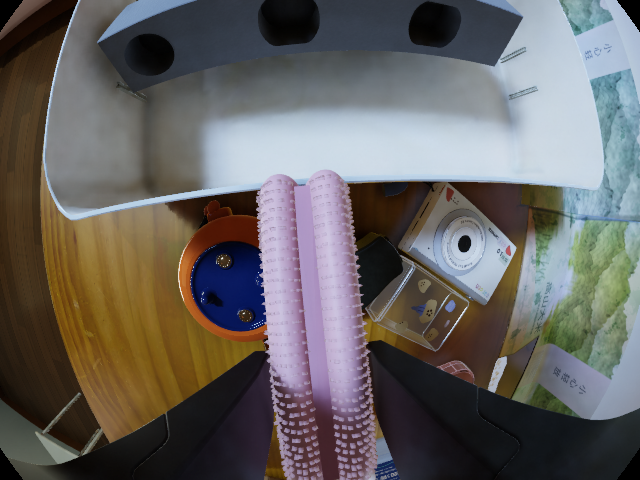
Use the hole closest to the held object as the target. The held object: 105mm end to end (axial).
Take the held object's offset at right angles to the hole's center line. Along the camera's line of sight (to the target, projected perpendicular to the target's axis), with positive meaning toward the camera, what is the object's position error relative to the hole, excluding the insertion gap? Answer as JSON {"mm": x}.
{"mm": -3.6}
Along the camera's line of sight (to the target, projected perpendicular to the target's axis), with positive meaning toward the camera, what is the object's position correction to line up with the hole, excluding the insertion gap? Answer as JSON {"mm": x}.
{"mm": 3.6}
